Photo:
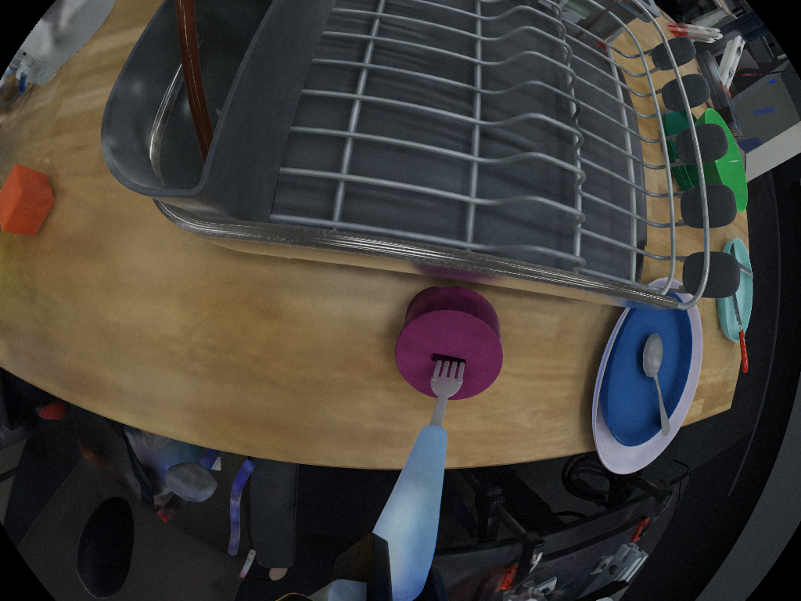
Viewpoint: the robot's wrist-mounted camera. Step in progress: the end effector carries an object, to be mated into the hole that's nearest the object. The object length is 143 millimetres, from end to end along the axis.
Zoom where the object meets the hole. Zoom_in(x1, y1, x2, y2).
zoom_in(390, 330, 510, 450)
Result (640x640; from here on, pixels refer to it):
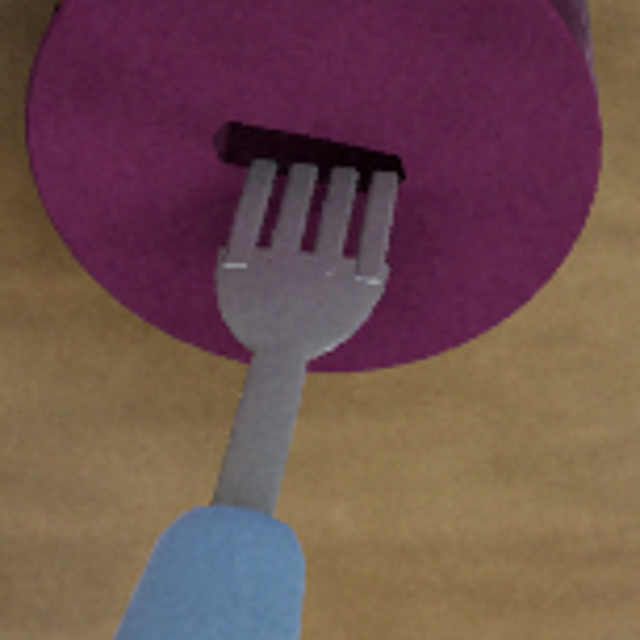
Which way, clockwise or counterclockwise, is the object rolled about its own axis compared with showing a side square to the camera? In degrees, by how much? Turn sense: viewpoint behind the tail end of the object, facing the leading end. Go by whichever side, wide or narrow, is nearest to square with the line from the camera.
8° counterclockwise
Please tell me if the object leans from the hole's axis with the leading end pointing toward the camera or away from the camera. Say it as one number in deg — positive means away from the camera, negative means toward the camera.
-3
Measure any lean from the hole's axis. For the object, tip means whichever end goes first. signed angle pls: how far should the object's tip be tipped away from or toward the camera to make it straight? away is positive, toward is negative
+3°
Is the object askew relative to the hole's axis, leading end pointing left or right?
right
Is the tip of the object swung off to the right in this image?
Yes.
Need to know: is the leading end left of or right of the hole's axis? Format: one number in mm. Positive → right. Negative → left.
2
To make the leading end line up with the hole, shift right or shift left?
left
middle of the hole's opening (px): x=308, y=158
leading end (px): x=324, y=168
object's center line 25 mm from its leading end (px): x=293, y=310
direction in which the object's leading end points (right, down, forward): [0.26, -0.44, 0.86]
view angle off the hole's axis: 35°
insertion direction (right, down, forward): [0.22, -0.40, 0.89]
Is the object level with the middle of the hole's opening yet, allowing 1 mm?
yes
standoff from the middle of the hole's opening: 1 mm
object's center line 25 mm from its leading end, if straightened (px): x=304, y=302
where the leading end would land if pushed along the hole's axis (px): x=325, y=164
